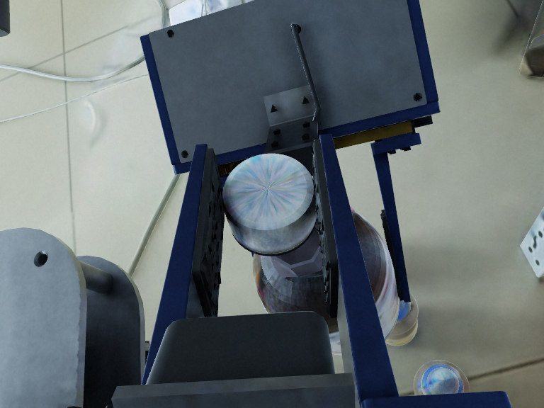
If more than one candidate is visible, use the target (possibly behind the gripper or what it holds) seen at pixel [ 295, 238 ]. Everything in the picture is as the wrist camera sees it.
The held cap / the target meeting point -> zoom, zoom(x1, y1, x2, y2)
zoom(200, 90, 400, 290)
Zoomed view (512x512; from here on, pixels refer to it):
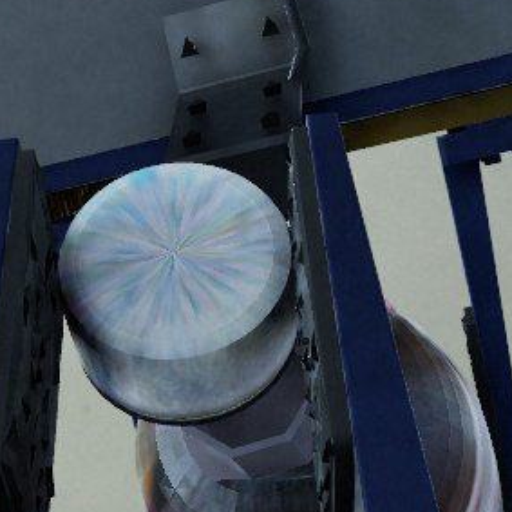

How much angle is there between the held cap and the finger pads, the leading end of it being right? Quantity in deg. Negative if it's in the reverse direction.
1

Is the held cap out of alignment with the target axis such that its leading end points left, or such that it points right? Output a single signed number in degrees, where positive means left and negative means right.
11

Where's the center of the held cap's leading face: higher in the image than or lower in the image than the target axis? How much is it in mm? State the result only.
lower, 2.7 mm

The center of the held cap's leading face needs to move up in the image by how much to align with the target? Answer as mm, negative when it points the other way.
2.7

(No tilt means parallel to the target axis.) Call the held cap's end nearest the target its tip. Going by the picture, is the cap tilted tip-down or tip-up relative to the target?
tip-down
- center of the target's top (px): [243, 379]
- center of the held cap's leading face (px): [186, 323]
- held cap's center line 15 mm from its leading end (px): [175, 266]
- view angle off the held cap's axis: 31 degrees
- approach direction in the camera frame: [0.28, 0.37, 0.88]
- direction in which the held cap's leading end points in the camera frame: [0.10, 0.52, 0.85]
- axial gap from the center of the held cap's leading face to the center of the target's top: 33.8 mm
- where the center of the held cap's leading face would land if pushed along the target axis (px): [243, 394]
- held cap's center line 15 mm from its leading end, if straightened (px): [154, 284]
